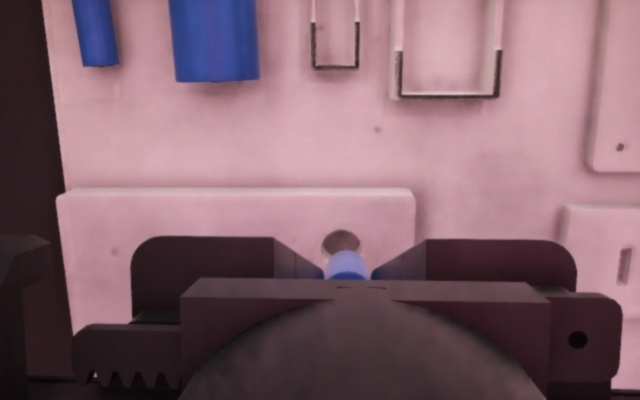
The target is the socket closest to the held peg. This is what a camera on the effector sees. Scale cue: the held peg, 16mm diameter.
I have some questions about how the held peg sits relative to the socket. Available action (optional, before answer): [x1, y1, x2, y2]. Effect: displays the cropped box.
[280, 220, 400, 340]
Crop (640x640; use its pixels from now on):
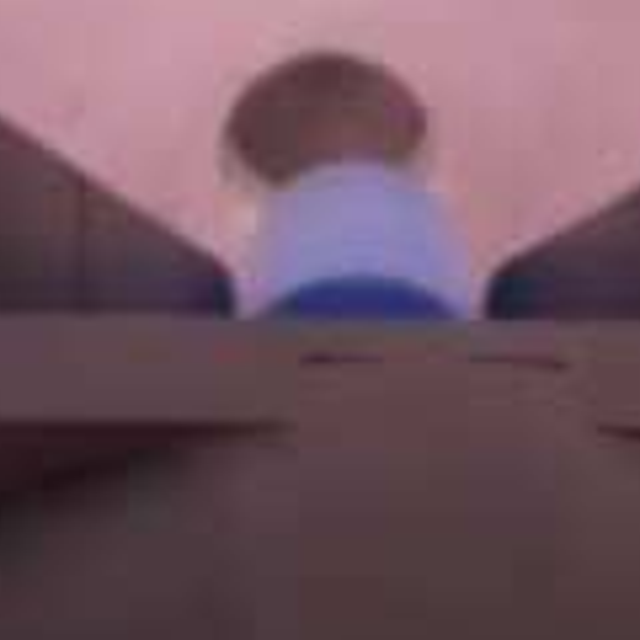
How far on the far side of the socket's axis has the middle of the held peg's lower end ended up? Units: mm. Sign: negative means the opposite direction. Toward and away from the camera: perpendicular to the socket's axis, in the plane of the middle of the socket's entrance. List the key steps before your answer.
Leading end at x=355, y=270, socket at x=327, y=158
Gap along the axis ≈ 19.9 mm
Pushed straight in, it lands at x=350, y=176
Its miss has a component of 18.7 px to the far side
Scale that way ≈ 11.96 px/mm
Offset = 18.7 / 11.96 = 1.6 mm
Answer: 1.6
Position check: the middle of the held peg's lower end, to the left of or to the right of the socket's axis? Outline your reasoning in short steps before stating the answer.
Leading end at x=355, y=270, socket at x=327, y=158
Gap along the axis ≈ 19.9 mm
Pushed straight in, it lands at x=350, y=176
Its miss has a component of 21.4 px right
Scale that way ≈ 12.66 px/mm
Offset = 21.4 / 12.66 = 1.7 mm
Answer: right
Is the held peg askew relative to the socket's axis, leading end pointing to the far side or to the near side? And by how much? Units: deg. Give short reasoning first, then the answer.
If it were straight, the held peg would be seen about 22° from end-on
It's seen about 9° from end-on
Its tail end leans 22 - 9 = 13° to the near side, so its leading end points to the far side
Answer: 13 degrees to the far side
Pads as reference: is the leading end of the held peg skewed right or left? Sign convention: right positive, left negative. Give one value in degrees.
0
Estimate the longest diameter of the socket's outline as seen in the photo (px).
218
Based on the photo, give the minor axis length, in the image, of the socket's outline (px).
206
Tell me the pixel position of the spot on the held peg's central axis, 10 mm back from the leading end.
x=356, y=293
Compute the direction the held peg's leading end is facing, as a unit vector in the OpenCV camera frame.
[0.04, -0.03, 1.00]
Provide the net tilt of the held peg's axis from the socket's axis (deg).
12
